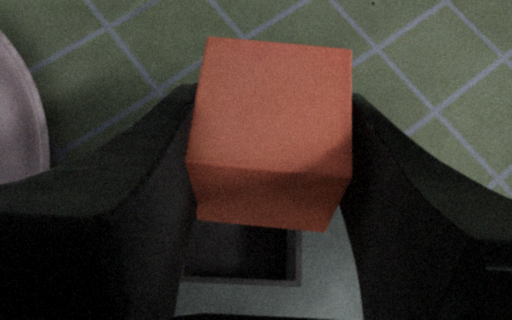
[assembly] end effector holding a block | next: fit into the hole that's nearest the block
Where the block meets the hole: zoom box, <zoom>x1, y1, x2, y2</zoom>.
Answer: <zoom>130, 50, 400, 320</zoom>
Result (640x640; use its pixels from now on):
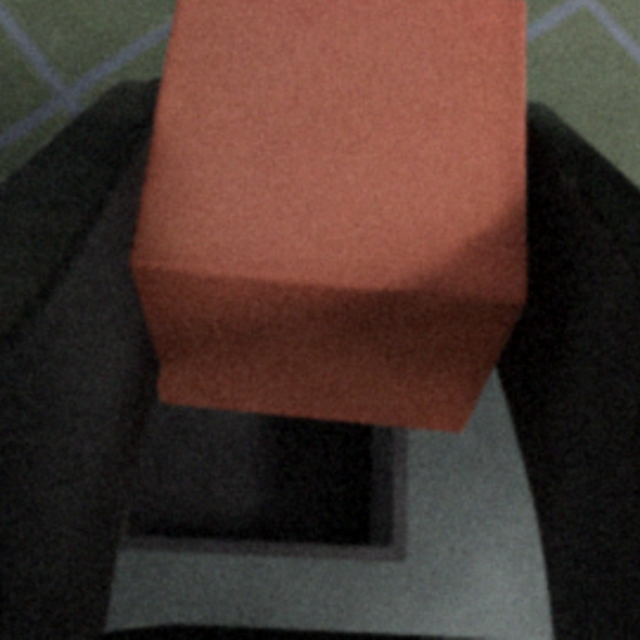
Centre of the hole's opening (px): (261, 403)
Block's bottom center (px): (323, 285)
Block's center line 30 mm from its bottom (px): (338, 148)
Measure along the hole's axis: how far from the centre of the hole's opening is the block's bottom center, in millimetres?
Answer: Hard to tell when looking along the axis: about 8 to 23 mm. A look from the side would help.
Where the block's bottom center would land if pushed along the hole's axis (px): (311, 321)
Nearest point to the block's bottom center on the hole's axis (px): (267, 376)
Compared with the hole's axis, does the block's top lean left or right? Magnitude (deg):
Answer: Left, 3°
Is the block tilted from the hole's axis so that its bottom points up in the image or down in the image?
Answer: Down
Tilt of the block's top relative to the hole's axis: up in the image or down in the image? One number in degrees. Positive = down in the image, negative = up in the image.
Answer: -9
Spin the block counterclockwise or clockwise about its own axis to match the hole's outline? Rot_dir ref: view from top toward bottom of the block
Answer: Counterclockwise
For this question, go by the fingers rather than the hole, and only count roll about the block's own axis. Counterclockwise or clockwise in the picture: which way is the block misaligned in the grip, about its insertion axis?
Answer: clockwise
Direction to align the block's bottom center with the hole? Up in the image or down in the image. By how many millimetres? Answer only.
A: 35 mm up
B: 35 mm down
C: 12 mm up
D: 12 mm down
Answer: D
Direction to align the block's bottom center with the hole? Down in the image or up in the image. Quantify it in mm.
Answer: Down, 12 mm
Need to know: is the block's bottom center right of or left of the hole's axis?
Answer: Right
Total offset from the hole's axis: 13 mm
